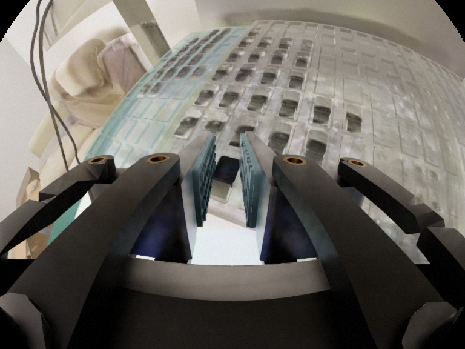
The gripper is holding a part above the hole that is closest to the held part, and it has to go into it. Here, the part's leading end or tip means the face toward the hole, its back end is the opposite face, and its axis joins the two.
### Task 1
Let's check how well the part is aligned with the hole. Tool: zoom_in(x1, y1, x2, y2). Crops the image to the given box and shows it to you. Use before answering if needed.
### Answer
zoom_in(170, 120, 280, 230)
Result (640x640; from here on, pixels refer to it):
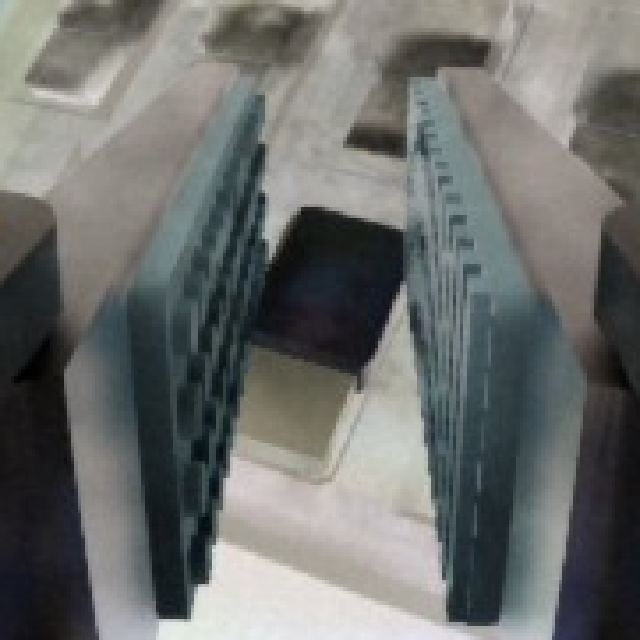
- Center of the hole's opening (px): x=308, y=326
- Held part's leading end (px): x=316, y=351
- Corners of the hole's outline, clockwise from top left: x=295, y=186, x=439, y=221, x=324, y=488, x=175, y=433
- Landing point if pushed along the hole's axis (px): x=328, y=368

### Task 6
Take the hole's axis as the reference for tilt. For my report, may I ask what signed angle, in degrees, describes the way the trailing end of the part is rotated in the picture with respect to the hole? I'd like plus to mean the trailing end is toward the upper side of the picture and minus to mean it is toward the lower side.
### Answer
+6°

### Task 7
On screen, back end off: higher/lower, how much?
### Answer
Higher, 6°

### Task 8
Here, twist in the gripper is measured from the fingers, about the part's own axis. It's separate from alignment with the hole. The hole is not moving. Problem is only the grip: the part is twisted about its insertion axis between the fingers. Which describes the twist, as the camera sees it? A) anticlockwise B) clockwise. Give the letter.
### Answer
B

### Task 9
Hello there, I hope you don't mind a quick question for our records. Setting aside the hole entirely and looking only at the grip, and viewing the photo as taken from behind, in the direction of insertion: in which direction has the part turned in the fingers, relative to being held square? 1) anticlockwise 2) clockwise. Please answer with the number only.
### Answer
2

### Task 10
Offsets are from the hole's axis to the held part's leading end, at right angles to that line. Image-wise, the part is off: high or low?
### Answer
Low

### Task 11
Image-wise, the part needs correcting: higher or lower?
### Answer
Higher

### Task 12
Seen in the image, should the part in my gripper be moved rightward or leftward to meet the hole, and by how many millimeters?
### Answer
Leftward, 2.4 mm

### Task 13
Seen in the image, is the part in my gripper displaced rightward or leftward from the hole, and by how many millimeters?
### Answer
Rightward, 2.4 mm

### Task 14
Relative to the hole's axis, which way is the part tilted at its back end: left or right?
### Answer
Right

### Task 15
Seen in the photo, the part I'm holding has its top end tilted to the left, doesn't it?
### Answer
No

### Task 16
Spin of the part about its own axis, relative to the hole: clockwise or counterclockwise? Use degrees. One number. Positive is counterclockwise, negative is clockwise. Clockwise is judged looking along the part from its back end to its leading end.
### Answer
6

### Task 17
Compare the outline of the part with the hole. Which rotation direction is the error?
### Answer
Counterclockwise

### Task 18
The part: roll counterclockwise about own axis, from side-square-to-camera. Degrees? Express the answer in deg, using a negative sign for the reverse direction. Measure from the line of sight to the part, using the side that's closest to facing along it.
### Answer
-22
